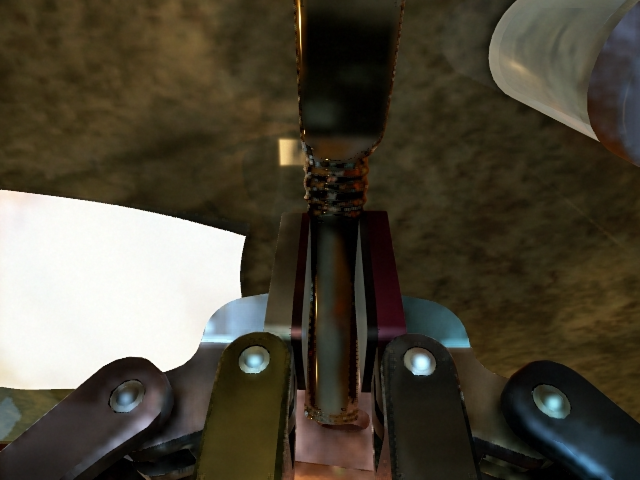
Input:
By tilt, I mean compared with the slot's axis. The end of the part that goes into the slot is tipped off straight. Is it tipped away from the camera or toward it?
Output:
toward

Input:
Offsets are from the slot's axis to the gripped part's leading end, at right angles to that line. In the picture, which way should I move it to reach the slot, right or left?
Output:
right

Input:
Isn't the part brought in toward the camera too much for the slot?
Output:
Yes
